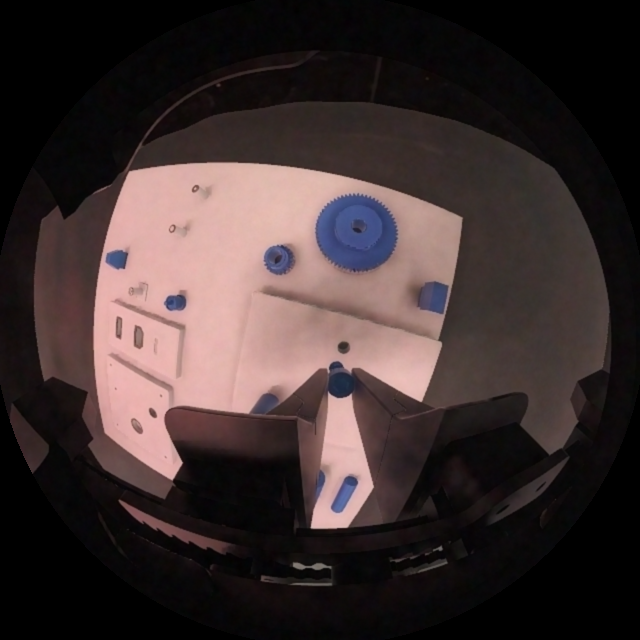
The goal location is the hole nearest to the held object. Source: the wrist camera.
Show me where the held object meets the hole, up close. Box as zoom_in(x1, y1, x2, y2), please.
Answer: zoom_in(290, 320, 390, 420)
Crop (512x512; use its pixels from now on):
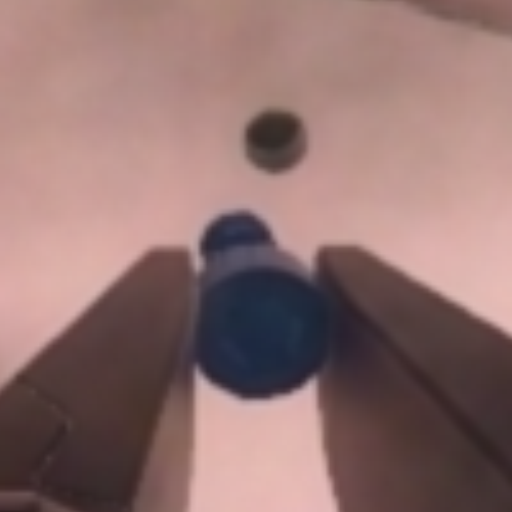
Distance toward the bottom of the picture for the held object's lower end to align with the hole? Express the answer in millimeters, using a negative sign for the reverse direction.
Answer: -4
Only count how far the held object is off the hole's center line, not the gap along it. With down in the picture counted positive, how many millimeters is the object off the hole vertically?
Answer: 4 mm
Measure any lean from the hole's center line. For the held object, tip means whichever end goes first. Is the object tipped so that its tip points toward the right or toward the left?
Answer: Its tip points toward the left.
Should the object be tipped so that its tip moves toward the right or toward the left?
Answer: Its tip should move toward the right.
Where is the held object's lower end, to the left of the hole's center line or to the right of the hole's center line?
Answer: Left
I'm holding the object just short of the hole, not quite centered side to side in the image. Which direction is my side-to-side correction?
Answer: Rightward.
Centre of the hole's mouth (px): (275, 141)
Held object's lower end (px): (236, 245)
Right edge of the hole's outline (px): (308, 141)
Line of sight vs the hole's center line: 13 degrees
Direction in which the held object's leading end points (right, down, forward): [-0.01, -0.08, 1.00]
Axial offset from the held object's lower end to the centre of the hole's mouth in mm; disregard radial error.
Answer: Hard to tell from nearly end-on: probably 28 to 45 mm. A look from the side would settle it.
